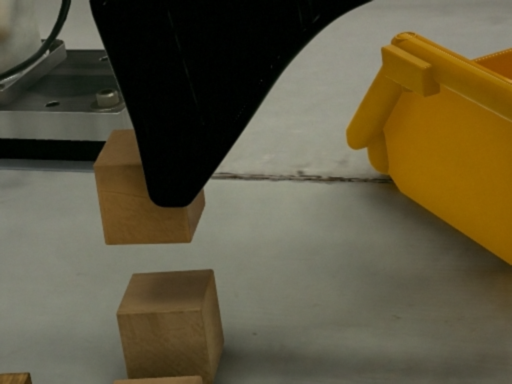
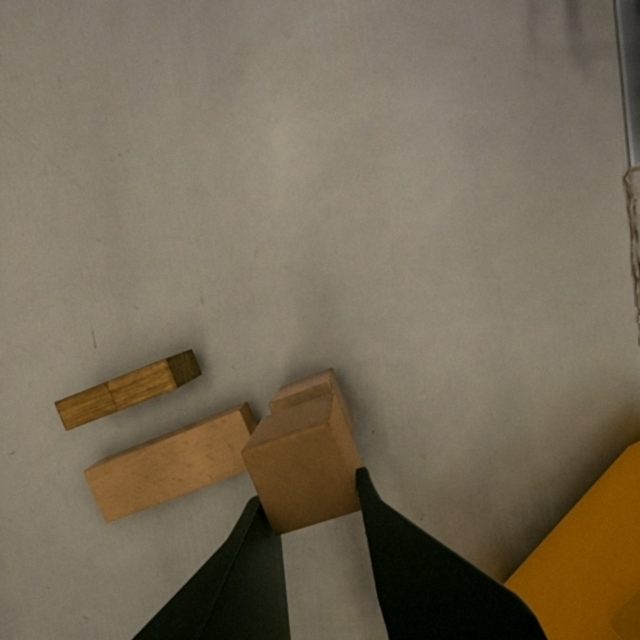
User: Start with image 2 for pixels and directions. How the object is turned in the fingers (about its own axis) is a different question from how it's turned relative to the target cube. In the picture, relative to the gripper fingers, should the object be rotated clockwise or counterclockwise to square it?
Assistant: It should be rotated clockwise.
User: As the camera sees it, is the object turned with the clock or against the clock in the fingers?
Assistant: against
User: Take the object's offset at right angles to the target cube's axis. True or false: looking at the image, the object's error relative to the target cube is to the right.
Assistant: True
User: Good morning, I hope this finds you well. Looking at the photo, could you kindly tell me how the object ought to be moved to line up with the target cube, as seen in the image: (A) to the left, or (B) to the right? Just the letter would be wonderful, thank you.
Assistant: A
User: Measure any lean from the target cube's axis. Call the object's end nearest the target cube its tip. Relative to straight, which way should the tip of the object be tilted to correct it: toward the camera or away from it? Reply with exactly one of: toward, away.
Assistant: away
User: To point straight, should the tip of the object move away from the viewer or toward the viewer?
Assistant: away
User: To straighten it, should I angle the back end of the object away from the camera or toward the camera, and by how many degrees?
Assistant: Toward the camera, 2 degrees
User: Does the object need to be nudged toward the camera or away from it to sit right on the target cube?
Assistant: Away from it
